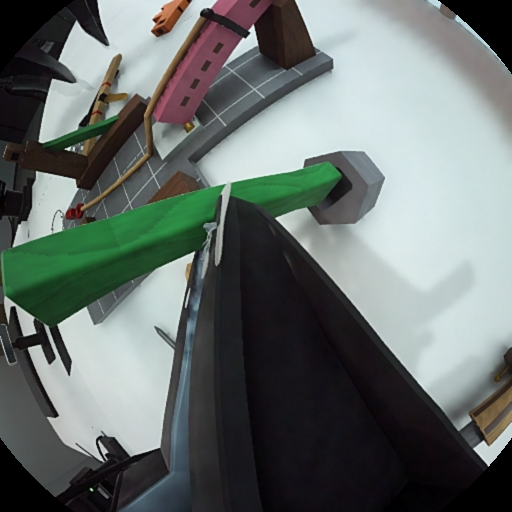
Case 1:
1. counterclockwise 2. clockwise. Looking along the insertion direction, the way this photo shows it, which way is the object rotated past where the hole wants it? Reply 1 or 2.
1
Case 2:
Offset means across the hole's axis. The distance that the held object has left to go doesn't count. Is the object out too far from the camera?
No
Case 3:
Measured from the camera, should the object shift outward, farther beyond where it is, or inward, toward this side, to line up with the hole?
Outward
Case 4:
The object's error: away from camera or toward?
Toward the camera.
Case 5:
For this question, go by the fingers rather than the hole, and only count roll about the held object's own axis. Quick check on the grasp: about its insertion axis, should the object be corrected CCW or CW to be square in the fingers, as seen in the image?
CW
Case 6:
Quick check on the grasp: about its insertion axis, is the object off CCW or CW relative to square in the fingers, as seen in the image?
CCW
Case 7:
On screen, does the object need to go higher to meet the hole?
No
